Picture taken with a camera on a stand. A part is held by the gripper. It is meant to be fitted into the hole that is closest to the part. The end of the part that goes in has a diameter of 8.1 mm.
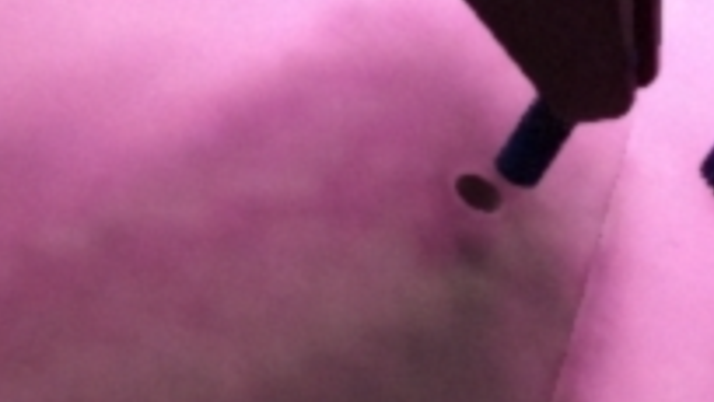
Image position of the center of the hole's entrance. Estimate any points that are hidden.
[479, 192]
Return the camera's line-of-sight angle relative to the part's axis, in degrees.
60
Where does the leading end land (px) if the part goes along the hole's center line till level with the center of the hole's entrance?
[491, 212]
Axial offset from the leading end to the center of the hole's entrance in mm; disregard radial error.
9 mm
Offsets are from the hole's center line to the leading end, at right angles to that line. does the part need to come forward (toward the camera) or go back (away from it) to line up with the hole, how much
back, 3 mm
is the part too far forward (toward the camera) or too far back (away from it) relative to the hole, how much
too far forward, 3 mm
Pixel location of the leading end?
[516, 172]
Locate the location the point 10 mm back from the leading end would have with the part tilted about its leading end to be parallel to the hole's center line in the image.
[544, 126]
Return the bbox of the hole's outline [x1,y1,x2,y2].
[456, 174, 502, 212]
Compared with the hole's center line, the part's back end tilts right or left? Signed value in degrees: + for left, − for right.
-1
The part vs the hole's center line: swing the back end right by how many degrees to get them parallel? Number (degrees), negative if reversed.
-1
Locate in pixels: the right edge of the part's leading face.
[537, 185]
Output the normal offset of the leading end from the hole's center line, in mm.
5
